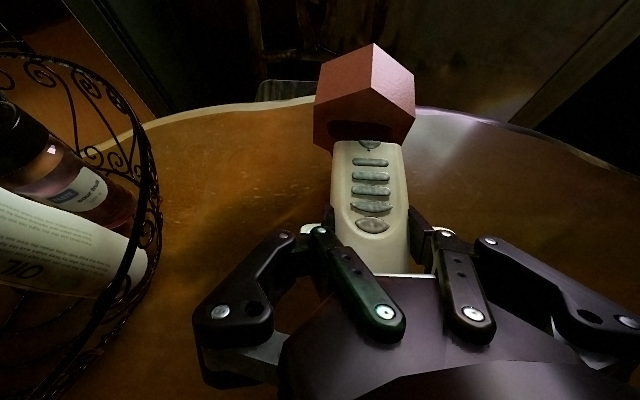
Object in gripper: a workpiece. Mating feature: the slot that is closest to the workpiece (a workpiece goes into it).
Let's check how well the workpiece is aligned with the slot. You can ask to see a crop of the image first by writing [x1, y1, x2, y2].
[280, 70, 490, 280]
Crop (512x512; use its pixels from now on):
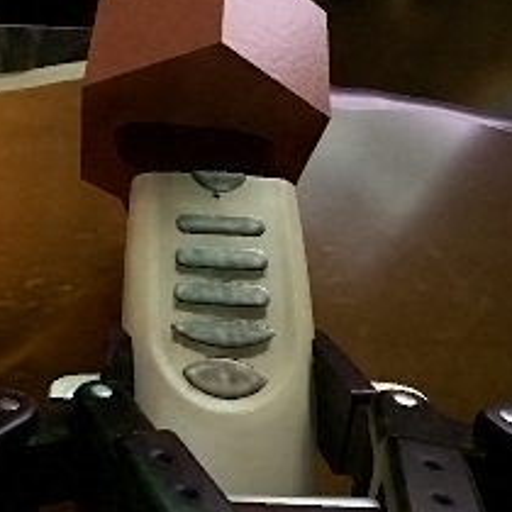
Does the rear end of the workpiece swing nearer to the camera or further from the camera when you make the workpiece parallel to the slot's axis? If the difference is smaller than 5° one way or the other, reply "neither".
neither
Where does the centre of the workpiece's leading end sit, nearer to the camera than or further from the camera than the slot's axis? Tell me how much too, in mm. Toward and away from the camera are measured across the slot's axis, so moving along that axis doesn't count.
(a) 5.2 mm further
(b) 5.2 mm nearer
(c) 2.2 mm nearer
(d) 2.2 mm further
b
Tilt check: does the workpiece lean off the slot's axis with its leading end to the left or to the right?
Left
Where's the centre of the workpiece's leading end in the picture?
[209, 190]
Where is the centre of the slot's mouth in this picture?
[192, 152]
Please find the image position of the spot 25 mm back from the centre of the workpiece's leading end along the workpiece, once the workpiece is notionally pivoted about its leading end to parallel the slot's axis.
[204, 260]
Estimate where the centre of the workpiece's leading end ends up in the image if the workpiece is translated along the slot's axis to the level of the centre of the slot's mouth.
[212, 142]
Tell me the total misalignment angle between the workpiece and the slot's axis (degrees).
6
